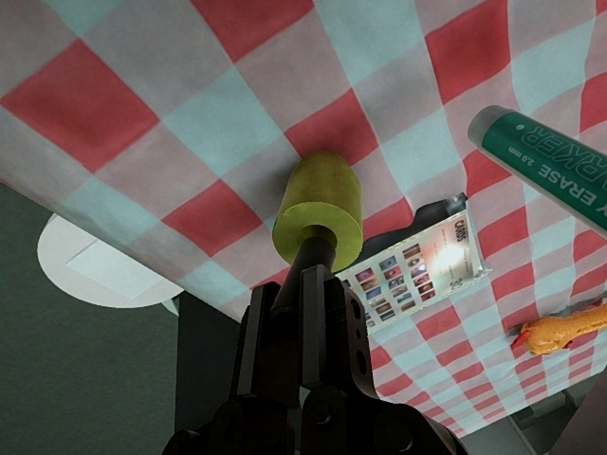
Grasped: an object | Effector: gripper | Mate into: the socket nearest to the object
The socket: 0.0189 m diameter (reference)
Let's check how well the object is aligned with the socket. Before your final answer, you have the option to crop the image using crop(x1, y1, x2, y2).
crop(200, 160, 410, 370)
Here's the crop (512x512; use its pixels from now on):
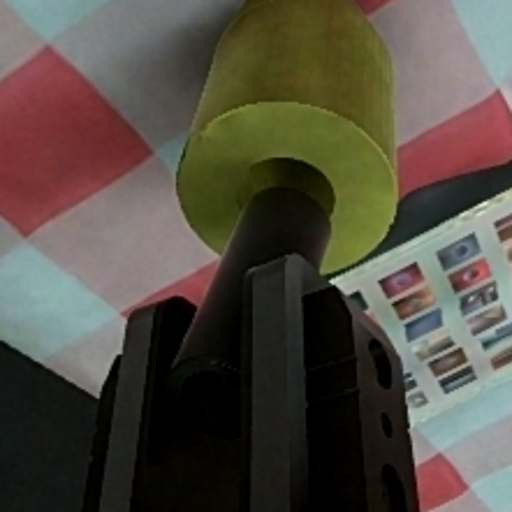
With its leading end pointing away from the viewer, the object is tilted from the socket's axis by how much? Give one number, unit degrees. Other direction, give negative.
+7.3
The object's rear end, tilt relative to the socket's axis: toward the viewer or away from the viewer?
Toward
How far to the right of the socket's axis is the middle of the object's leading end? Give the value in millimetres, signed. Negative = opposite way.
+1.0
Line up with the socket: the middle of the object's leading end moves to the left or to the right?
Left
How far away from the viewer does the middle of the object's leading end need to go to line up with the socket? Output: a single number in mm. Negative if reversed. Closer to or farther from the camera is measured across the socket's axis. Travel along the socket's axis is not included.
+4.1
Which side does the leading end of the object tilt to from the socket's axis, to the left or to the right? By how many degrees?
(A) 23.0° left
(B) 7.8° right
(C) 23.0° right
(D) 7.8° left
B
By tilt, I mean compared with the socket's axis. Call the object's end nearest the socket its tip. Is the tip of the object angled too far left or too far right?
Too far right
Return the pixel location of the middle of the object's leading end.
[286, 226]
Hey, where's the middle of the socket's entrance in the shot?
[285, 198]
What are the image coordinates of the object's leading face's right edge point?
[332, 236]
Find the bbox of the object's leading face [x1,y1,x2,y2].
[241, 185, 332, 265]
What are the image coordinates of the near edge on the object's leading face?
[293, 186]
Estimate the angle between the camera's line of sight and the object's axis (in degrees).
34.0
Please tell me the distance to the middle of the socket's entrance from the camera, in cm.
15.6 cm
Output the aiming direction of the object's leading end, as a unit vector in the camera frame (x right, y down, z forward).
[0.25, -0.45, 0.86]
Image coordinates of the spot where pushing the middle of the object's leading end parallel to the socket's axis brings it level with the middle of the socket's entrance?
[292, 181]
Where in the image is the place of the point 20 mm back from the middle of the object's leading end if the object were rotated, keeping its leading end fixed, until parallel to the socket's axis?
[274, 309]
